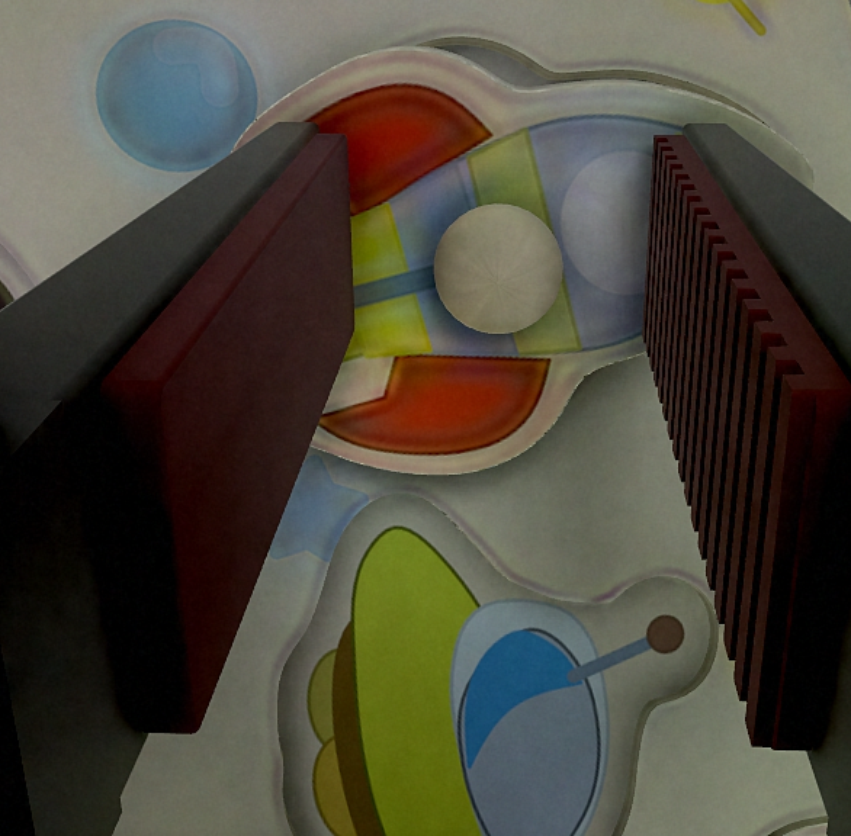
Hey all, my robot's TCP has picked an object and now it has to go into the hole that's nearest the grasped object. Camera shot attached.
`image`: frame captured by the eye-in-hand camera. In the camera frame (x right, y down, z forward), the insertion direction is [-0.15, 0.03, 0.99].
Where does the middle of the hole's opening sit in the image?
[518, 216]

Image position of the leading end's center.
[472, 256]

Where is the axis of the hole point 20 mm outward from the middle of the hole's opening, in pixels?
[553, 181]

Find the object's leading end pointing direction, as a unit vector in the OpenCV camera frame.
[0.05, -0.35, 0.94]

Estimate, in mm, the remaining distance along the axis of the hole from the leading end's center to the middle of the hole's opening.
20.0 mm

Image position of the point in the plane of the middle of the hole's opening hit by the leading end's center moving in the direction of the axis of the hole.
[447, 281]

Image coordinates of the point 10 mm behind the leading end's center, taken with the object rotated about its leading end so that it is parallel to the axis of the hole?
[488, 240]

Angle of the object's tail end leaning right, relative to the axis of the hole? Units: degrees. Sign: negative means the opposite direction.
-11

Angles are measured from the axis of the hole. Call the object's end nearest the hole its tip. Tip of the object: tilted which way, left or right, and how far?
11° to the right

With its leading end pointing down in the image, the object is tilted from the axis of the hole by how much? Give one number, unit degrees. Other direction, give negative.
-22

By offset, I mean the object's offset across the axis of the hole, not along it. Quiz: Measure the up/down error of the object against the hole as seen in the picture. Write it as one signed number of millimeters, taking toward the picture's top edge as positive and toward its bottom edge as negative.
-8.5 mm

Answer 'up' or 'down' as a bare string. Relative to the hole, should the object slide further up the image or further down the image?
up

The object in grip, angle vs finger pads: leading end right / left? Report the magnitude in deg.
0 degrees

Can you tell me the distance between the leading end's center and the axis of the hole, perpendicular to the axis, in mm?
12.5
